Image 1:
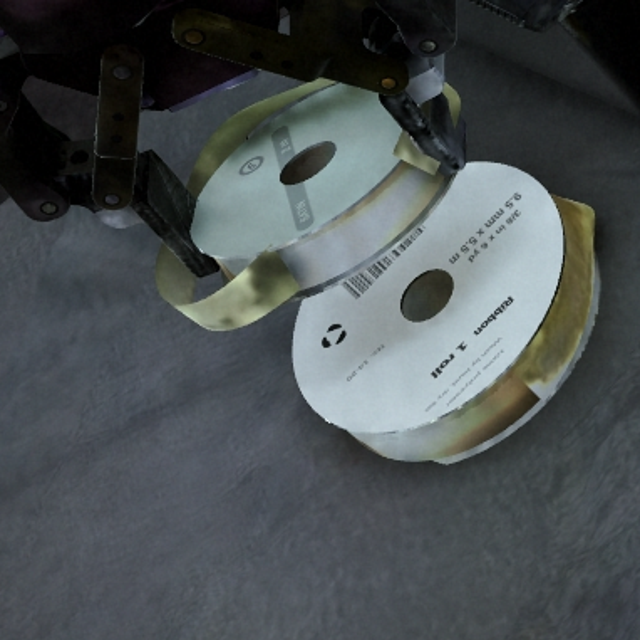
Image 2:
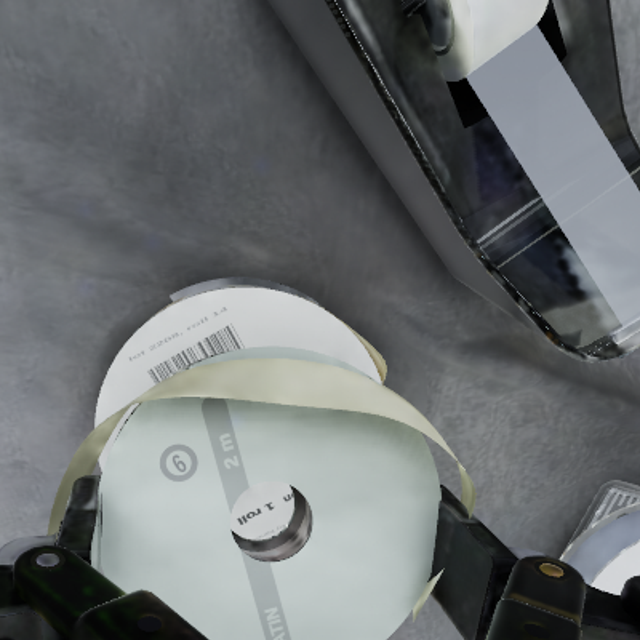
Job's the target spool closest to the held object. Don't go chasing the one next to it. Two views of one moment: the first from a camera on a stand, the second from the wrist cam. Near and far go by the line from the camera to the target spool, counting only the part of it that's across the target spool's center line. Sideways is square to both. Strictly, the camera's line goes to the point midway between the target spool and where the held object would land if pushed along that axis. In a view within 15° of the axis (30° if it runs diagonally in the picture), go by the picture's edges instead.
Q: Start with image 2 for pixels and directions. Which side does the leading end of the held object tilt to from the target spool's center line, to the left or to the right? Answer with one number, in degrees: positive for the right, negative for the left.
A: -6
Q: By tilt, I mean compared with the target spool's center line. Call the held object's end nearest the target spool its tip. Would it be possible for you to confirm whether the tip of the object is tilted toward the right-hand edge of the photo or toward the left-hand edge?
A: It is tilted toward the left-hand edge.
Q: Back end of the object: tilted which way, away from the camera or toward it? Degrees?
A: Toward the camera, 14°
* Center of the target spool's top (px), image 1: [425, 295]
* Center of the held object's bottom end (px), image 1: [341, 212]
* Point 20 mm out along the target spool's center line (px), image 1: [390, 258]
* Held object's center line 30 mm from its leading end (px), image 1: [289, 137]
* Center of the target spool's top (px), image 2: [241, 437]
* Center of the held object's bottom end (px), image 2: [257, 503]
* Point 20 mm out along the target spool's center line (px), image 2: [249, 462]
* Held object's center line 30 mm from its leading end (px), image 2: [279, 533]
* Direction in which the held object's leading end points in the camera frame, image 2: [-0.07, -0.11, 0.99]
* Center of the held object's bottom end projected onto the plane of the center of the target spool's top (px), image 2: [239, 439]
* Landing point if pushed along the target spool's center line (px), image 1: [422, 297]
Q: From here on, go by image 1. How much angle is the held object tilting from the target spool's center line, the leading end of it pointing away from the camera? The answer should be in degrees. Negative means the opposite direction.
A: -13
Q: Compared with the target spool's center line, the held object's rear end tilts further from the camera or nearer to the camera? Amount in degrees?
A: Further, 13°
